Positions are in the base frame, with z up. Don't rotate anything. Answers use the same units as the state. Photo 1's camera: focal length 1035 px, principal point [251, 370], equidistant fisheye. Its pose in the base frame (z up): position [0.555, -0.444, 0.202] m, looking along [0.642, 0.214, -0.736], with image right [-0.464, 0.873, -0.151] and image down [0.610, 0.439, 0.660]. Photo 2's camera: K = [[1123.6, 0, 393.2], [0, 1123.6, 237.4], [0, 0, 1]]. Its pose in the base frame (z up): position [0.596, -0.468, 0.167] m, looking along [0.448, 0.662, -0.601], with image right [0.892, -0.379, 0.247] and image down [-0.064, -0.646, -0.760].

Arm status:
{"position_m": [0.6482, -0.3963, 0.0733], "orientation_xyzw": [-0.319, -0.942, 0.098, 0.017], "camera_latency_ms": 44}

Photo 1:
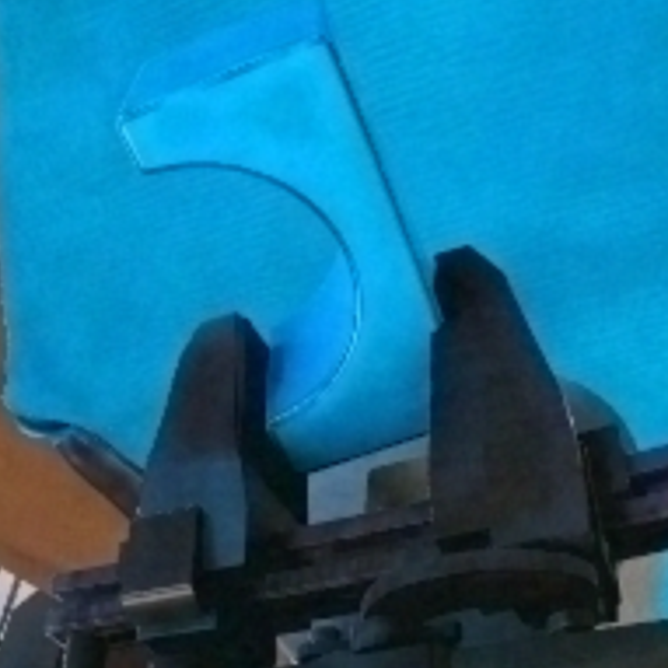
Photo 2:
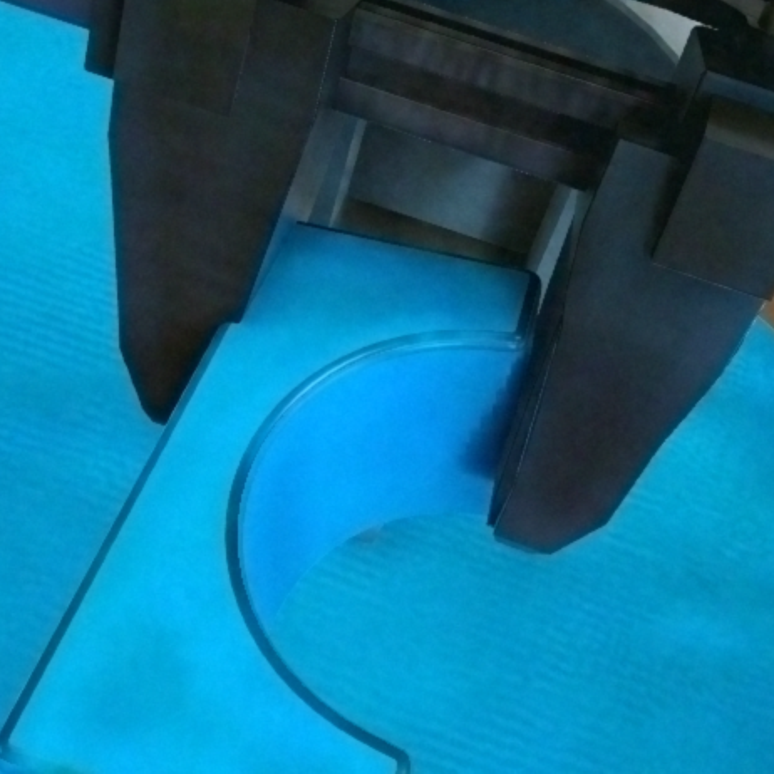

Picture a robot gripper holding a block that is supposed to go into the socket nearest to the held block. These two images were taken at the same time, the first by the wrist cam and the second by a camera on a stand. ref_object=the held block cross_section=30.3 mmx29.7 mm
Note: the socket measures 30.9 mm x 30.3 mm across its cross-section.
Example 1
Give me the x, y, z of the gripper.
[0.6482, -0.3963, 0.0733]

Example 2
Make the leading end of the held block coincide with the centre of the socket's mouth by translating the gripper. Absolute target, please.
[0.6667, -0.3708, 0.0713]
